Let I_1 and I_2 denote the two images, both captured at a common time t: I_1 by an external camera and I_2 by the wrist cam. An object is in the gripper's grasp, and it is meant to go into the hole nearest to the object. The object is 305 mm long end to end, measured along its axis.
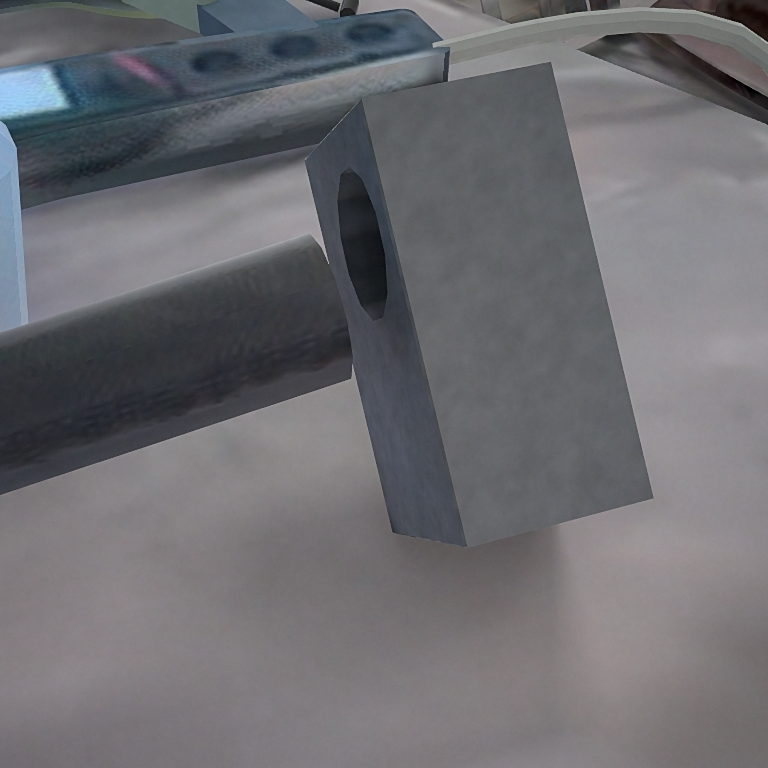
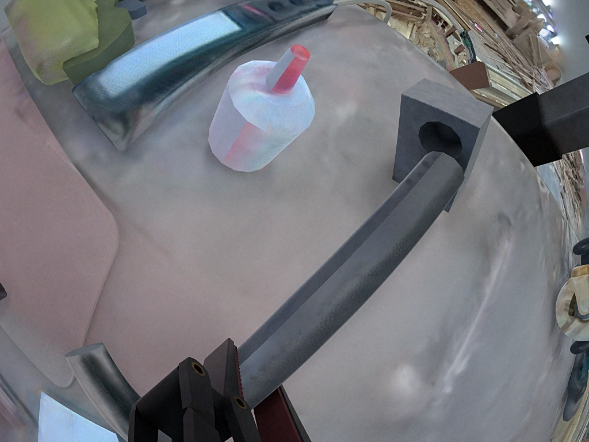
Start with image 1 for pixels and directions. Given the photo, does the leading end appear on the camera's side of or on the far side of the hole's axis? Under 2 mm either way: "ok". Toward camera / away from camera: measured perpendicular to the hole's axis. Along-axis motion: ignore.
camera's side
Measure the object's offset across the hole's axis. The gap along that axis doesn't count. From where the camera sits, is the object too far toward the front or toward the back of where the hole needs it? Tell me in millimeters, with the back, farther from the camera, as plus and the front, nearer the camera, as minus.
-14.3 mm
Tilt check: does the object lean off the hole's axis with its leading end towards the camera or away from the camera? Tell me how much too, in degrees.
towards, 1 degree
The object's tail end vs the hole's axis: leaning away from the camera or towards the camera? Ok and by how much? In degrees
away, 1 degree
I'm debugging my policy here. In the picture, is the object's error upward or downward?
Downward
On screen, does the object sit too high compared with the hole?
No
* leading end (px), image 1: (329, 307)
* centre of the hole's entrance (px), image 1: (361, 244)
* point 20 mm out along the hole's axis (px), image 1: (279, 262)
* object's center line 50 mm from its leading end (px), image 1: (114, 377)
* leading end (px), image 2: (443, 169)
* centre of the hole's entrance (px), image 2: (439, 141)
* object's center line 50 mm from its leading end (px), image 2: (411, 210)
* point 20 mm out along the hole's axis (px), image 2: (429, 153)
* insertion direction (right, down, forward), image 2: [0.72, -0.62, 0.31]
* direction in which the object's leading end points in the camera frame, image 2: [0.71, -0.66, 0.23]
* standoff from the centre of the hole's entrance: 13.8 mm
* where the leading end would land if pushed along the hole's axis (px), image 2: (450, 161)
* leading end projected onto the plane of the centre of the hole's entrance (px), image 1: (387, 294)
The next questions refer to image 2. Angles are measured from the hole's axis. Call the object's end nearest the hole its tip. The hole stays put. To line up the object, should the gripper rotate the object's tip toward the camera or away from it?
Rotate the tip 5° away from the camera.
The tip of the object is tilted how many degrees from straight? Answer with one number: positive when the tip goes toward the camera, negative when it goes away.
+5°
